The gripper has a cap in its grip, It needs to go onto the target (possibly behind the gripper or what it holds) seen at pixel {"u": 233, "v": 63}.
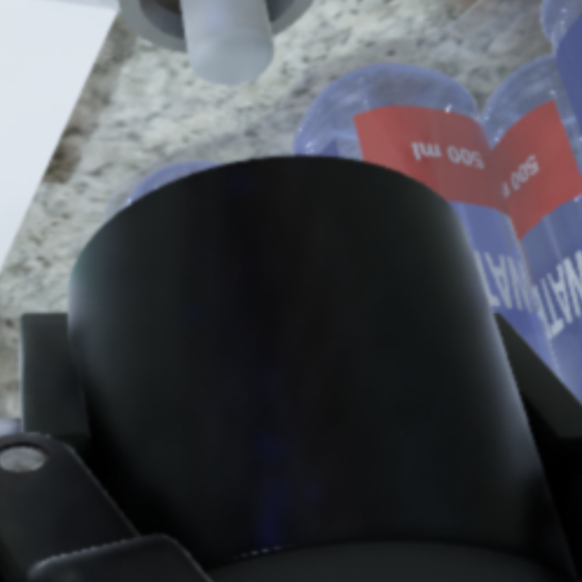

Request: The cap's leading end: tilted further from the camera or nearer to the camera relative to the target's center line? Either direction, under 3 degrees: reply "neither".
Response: Further
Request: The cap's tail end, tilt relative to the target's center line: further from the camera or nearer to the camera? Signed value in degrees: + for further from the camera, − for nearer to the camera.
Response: -8
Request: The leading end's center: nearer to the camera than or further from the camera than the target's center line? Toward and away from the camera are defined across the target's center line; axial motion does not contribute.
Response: Further
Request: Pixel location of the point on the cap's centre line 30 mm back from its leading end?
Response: (304, 504)
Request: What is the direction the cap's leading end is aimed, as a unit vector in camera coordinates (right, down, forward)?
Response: [-0.04, -0.75, 0.66]
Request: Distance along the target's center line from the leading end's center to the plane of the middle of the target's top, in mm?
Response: 33 mm
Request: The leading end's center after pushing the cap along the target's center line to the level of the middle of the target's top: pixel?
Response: (230, 85)
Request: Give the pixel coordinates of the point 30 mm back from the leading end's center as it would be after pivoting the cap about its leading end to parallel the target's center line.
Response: (305, 517)
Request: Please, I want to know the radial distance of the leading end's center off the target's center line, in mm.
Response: 5 mm
